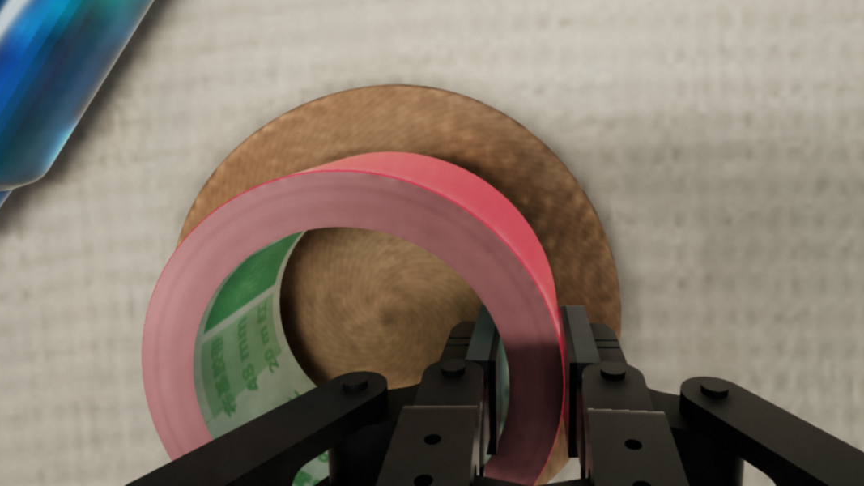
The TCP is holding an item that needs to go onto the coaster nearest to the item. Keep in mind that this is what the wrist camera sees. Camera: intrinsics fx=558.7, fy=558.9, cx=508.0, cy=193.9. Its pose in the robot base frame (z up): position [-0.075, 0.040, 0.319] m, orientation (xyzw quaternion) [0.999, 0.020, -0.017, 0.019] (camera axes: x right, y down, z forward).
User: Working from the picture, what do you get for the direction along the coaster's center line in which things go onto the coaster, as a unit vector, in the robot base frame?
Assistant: [0.00, 0.00, -1.00]
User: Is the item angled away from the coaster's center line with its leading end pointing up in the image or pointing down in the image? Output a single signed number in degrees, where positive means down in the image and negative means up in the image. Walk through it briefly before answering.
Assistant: Leading end at (396, 311)
30 mm back along its center line: (369, 353)
If it were straight, that would be at (370, 339)
The difference has a component of 14.3 px down in the image
At about 3.76 px/mm, that's 14.3 / 3.76 = 3.8 mm
Its back end leans asin(3.8 / 30) = 7° that way, so its leading end points up in the image
Answer: -7
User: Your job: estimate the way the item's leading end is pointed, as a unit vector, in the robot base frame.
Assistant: [0.01, 0.13, -0.99]
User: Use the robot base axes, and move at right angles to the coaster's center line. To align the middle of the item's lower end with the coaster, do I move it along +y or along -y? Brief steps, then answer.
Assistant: Move right ≈ -5.3 mm, along [1.00, 0.04, 0.00]
Move down in the image ≈ 5.2 mm, along [0.04, -1.00, 0.00]
y: -5.3 × 0.04 + 5.2 × -1.0 = -5.4 mm
Answer: -y
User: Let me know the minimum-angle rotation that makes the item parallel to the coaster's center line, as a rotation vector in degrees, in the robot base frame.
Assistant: [-7, 0, 0]
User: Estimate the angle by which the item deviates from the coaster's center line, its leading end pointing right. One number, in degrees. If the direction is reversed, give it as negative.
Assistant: 1
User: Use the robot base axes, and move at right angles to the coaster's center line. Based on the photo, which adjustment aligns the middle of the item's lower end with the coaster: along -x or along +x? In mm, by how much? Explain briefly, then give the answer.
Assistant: Move right ≈ -5.3 mm, along [1.00, 0.04, 0.00]
Move down in the image ≈ 5.2 mm, along [0.04, -1.00, 0.00]
x: -5.3 × 1.0 + 5.2 × 0.04 = -5.1 mm
Answer: 5.1 mm -x
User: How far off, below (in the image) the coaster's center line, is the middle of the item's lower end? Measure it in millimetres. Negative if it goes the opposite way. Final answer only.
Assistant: -5.2
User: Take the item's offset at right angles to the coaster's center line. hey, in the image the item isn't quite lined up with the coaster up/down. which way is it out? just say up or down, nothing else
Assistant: up
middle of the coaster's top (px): (391, 316)
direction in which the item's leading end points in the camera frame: [0.05, -0.16, 0.99]
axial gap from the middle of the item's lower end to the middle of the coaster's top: 14.0 mm
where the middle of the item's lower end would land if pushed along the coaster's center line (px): (406, 301)
